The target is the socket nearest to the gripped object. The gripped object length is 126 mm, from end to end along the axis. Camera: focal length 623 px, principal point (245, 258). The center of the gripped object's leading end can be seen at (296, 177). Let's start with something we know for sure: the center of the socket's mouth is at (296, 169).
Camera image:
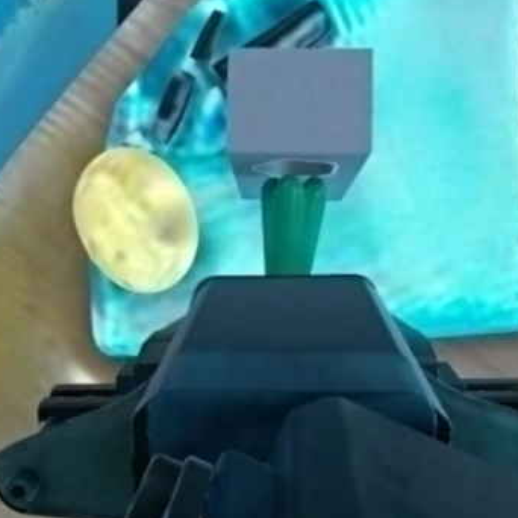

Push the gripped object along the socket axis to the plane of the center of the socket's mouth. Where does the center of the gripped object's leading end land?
(296, 166)

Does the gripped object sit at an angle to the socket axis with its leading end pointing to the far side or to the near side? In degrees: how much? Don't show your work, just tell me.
Far side, 0.2°

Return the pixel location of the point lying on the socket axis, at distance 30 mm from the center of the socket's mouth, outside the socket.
(294, 280)

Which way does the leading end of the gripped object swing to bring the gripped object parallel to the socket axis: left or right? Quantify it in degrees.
Left, 1.3°

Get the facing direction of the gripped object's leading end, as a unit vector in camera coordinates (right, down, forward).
[0.05, -1.00, 0.07]

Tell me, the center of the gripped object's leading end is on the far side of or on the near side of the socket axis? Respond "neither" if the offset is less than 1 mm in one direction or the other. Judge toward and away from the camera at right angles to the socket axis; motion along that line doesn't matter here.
Near side

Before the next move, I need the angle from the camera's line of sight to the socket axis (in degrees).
77.9°
